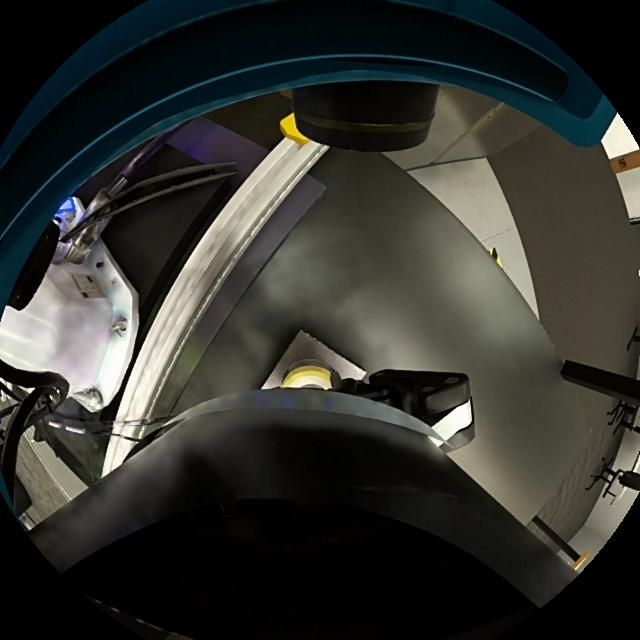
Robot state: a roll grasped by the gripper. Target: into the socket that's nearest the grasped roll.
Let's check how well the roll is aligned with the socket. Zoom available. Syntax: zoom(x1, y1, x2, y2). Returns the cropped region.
zoom(270, 340, 390, 460)
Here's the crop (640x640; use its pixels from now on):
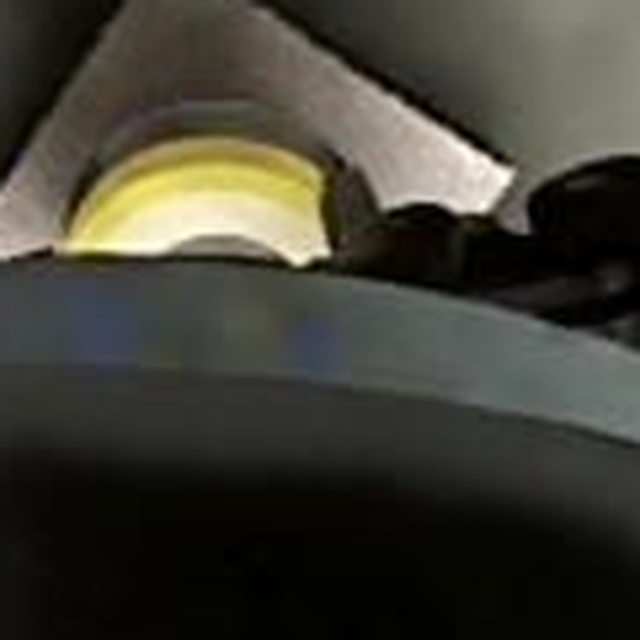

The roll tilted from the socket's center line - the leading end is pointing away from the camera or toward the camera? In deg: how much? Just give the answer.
away, 2°

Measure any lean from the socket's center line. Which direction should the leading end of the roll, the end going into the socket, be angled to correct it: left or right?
left

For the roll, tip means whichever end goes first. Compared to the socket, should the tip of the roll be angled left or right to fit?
Left.

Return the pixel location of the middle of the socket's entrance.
(217, 234)

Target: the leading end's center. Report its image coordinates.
(221, 272)

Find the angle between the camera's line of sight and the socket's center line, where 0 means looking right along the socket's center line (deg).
20°

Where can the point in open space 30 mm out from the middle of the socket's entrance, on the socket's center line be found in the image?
(231, 313)

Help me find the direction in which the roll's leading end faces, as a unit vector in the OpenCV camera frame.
[-0.01, -0.07, 1.00]

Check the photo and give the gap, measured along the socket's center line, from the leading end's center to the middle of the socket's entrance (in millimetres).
14.9 mm

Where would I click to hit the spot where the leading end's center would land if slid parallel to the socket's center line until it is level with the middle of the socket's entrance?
(215, 235)
